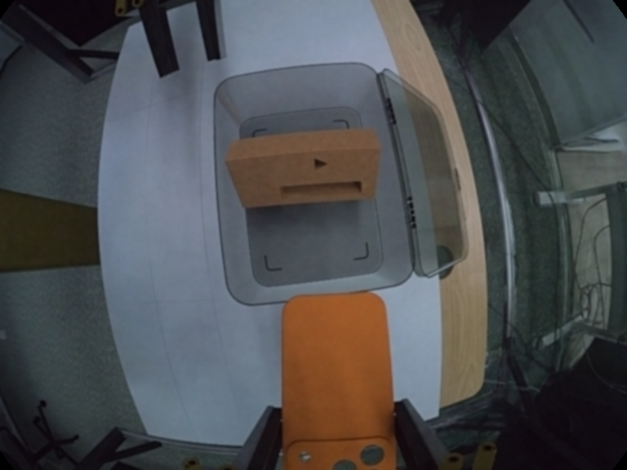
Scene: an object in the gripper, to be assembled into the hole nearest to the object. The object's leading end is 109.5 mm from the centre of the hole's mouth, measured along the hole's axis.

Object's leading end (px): (333, 295)
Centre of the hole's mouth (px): (321, 189)
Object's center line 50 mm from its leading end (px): (336, 362)
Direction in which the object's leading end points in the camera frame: [-0.02, -0.87, 0.50]
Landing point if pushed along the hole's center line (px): (326, 191)
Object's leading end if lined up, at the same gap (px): (326, 294)
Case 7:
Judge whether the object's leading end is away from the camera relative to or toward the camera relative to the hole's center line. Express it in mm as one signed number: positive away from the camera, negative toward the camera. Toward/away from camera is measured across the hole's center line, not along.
2.5
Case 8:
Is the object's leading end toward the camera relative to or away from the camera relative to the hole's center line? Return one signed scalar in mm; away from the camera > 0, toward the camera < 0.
2.5
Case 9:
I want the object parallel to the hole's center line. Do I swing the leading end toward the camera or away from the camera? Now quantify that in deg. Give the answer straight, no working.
Away, 7°
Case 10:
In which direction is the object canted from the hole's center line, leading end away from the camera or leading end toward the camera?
Toward
